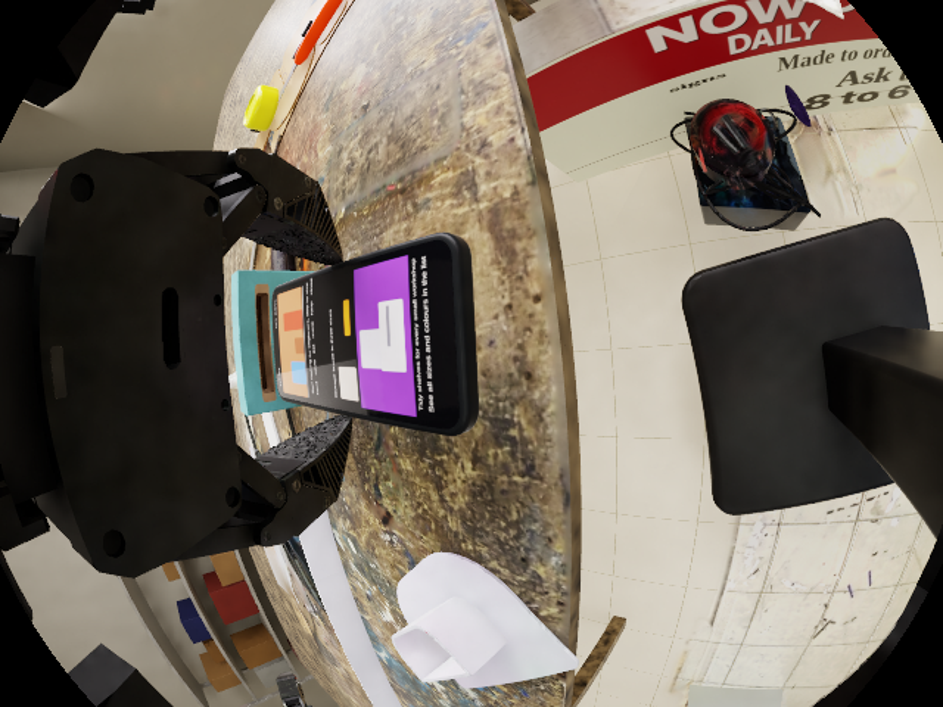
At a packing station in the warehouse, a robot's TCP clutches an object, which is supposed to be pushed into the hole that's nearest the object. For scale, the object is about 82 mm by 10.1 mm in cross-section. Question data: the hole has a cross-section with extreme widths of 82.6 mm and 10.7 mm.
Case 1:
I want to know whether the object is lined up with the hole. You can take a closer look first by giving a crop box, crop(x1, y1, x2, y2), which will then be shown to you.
crop(200, 190, 550, 540)
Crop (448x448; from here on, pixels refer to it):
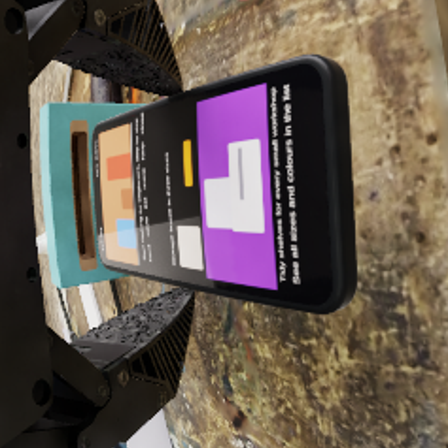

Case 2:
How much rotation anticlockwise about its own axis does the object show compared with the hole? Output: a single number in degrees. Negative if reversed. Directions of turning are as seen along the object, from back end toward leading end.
-1

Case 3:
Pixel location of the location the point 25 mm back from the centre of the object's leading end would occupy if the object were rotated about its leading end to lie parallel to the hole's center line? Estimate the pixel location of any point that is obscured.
(115, 196)

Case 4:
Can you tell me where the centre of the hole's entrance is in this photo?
(81, 195)

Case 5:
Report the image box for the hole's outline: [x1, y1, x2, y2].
[71, 131, 94, 259]

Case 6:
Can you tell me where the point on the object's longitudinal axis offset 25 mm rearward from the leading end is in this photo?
(118, 195)

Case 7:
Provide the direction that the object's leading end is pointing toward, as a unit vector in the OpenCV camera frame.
[-0.82, 0.00, 0.57]

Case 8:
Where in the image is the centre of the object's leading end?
(100, 196)

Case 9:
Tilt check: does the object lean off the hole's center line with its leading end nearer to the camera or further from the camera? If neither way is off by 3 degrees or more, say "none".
Nearer

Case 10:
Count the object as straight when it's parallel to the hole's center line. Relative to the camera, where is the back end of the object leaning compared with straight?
Away from the camera

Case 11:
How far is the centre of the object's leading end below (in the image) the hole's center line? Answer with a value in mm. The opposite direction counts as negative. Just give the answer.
1

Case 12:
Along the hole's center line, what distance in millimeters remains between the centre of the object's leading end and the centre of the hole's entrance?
Unclear at this size: probably 21 to 53 mm. A closer look would help.
